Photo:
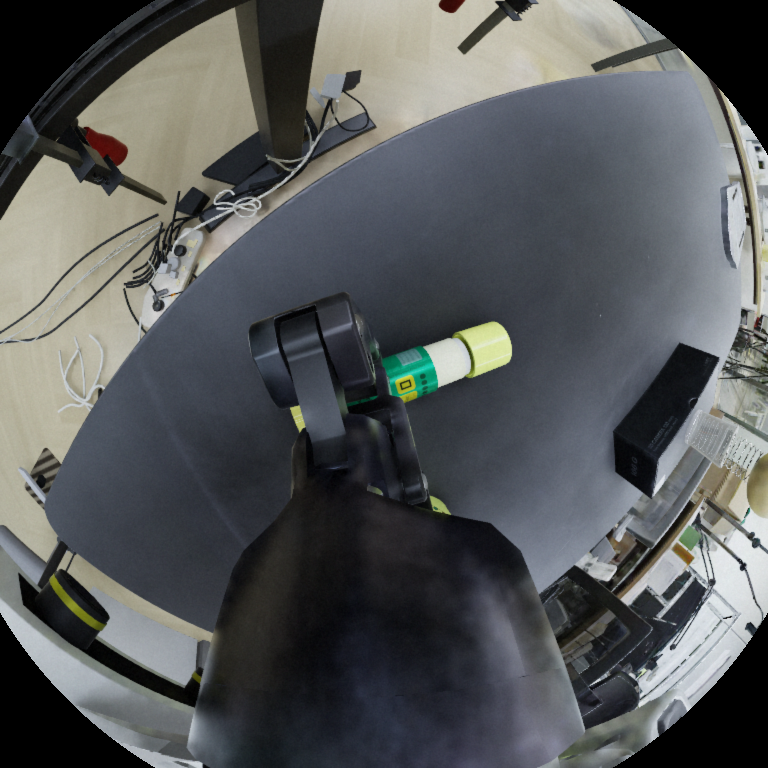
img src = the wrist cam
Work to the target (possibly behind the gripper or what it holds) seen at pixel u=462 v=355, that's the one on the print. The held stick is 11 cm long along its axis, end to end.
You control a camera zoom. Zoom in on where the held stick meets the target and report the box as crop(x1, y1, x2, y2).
crop(380, 300, 500, 420)
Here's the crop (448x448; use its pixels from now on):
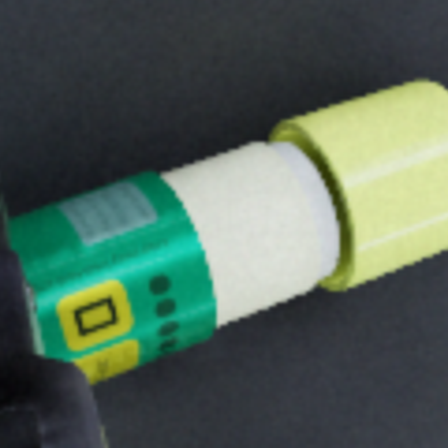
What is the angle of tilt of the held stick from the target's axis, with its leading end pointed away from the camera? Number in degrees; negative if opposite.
1
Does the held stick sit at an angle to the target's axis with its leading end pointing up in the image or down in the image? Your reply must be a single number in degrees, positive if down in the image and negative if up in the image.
-1
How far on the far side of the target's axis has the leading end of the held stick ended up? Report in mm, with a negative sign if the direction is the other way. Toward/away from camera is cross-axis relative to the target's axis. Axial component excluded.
1.6
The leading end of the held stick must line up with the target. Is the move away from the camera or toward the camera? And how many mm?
1.6 mm toward
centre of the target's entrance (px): [308, 207]
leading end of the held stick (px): [303, 208]
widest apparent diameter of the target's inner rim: 161 px
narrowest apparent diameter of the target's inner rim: 65 px
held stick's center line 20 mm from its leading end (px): [201, 245]
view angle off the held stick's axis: 65°
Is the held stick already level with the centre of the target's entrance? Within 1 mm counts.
yes
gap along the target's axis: 0.4 mm
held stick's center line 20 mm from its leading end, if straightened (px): [200, 244]
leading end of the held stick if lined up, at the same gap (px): [306, 207]
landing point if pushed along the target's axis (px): [305, 207]
